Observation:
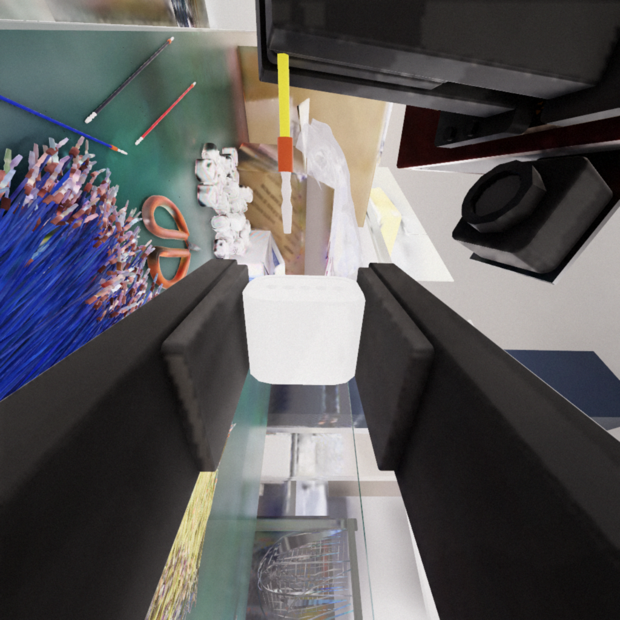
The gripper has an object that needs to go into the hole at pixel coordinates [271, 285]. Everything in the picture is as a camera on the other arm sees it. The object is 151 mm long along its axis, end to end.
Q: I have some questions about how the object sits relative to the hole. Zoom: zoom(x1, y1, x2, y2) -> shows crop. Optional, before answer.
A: zoom(140, 90, 410, 360)
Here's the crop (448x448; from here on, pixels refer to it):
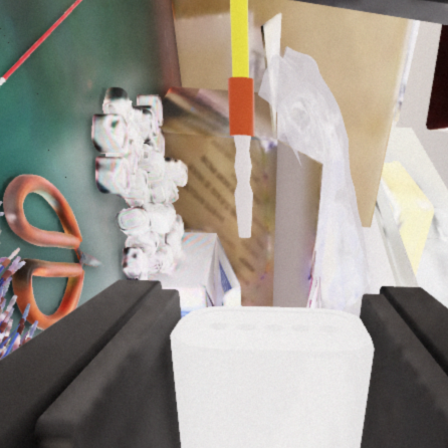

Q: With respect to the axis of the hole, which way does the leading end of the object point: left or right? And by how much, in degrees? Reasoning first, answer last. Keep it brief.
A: Leading end at [244, 237]
10 mm back along its center line: [242, 153]
If it were straight, that would be at [244, 153]
The difference has a component of 1.2 px left
At about 8.05 px/mm, that's 1.2 / 8.05 = 0.1 mm
Its rear end leans asin(0.1 / 10) = 1° that way, so its leading end points right
=> Right, 1 deg
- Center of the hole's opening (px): [218, 324]
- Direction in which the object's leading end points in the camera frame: [-0.02, 0.90, 0.44]
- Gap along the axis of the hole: 12.6 mm
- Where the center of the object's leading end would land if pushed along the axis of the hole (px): [245, 324]
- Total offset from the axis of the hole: 4.0 mm
